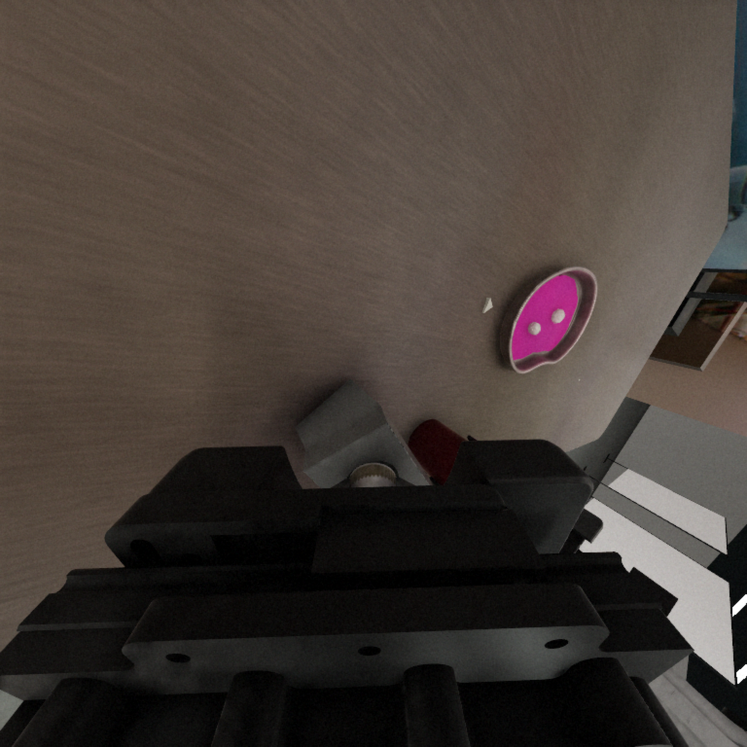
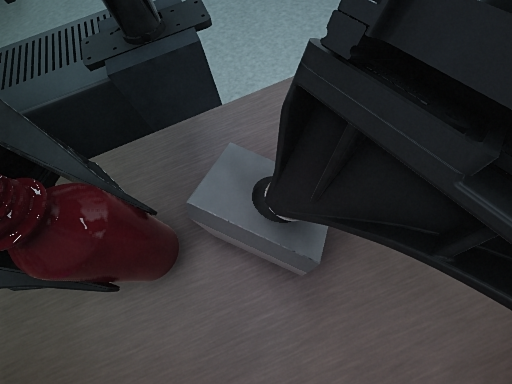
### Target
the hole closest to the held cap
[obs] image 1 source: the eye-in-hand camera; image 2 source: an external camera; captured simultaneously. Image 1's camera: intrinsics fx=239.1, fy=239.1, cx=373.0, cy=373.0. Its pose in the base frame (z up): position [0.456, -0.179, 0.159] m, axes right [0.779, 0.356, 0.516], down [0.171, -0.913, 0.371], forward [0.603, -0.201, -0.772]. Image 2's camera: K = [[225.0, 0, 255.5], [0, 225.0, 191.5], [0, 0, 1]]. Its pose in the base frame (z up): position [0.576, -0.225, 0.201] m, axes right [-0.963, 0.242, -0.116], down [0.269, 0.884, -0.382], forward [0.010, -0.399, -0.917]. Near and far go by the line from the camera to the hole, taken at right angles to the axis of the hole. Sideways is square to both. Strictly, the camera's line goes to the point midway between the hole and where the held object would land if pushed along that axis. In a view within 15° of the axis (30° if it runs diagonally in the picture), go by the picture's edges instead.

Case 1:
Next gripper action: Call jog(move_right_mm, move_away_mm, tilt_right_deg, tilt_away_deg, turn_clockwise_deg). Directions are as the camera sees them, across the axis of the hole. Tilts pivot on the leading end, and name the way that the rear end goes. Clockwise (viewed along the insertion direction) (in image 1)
jog(-0.3, 5.7, 8, 2, 0)
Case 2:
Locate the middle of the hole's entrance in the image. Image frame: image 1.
(372, 481)
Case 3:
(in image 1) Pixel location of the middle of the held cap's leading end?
(372, 480)
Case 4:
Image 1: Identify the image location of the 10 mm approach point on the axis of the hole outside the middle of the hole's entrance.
(375, 494)
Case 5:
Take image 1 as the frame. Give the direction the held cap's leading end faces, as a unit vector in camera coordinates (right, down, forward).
[-0.03, -0.39, 0.92]
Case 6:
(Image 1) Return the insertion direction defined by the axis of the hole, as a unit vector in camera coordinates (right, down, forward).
[-0.17, -0.40, 0.90]
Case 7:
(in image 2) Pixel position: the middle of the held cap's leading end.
(287, 200)
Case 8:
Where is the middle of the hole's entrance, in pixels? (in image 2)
(278, 197)
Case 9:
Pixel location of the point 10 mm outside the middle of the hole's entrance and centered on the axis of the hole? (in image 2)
(283, 189)
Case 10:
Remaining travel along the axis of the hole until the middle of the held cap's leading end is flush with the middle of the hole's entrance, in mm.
4 mm
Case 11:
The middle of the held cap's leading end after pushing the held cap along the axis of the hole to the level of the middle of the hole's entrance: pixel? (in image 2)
(285, 203)
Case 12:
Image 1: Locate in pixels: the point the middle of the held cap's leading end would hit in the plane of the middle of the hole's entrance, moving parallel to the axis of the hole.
(371, 475)
